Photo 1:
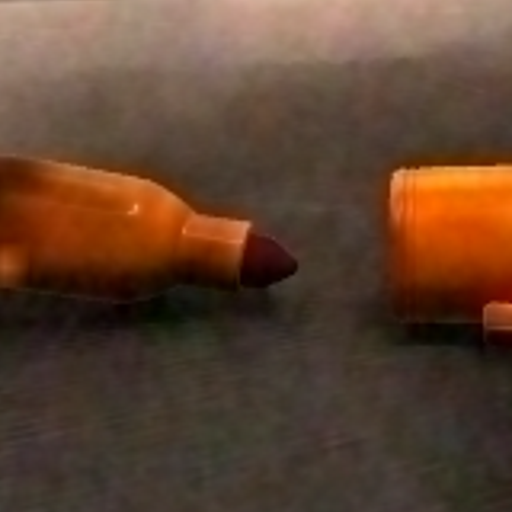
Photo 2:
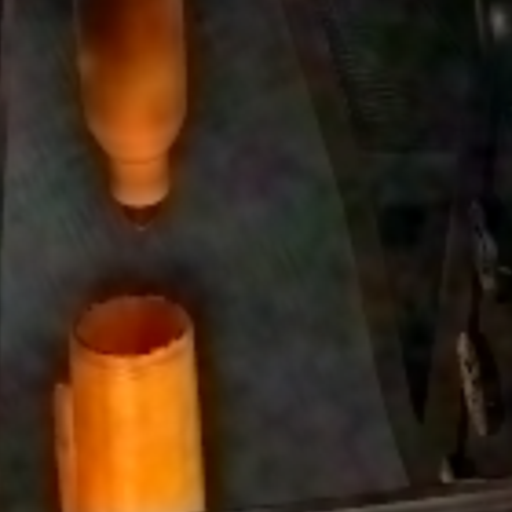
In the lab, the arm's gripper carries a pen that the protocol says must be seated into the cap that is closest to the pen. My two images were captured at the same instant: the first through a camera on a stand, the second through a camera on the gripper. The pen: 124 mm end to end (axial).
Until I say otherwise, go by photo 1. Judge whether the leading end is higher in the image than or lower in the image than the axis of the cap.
Lower
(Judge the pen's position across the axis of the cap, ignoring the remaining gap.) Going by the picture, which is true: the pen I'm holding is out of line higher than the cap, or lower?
lower
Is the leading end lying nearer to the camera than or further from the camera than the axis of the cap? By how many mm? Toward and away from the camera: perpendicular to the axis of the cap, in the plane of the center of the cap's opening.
3 mm further
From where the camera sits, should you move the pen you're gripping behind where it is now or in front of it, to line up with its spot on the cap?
In front
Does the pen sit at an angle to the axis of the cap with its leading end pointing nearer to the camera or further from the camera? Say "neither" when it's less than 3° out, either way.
Further
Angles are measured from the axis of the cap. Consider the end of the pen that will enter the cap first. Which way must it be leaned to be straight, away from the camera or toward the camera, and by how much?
Toward the camera, 5°
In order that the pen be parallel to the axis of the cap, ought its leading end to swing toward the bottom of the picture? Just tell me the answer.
No
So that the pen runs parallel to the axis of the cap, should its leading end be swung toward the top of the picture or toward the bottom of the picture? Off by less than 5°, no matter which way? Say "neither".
Up
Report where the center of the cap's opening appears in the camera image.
(395, 244)
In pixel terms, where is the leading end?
(298, 267)
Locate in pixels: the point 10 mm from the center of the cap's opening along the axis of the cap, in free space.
(278, 246)
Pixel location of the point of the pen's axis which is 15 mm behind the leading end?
(127, 239)
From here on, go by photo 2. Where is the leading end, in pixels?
(142, 227)
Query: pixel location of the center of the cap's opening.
(130, 324)
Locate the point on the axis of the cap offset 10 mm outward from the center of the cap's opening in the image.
(124, 230)
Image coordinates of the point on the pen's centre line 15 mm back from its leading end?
(134, 102)
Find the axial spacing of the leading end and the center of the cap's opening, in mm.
9
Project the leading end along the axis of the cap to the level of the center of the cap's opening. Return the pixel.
(147, 308)
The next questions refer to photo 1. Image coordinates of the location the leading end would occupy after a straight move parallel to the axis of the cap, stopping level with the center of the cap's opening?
(398, 266)
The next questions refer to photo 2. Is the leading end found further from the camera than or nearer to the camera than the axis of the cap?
Further
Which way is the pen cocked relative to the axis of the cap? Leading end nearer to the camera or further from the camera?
Further
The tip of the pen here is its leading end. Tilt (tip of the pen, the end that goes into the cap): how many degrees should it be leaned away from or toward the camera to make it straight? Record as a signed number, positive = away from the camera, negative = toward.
-11°
